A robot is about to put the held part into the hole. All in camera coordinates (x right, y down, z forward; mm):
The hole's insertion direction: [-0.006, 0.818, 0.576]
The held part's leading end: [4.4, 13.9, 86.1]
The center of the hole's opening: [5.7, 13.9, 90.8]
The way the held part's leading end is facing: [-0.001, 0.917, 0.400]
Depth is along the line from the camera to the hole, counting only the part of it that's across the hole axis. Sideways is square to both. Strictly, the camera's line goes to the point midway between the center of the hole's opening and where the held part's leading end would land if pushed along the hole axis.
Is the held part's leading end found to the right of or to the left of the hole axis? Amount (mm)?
1.0 mm left
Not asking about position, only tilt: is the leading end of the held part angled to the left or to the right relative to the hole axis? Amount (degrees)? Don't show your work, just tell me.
1° right
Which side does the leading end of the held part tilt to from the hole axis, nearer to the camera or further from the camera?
nearer
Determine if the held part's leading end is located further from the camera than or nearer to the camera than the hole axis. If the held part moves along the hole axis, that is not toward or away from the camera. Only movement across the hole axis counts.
nearer
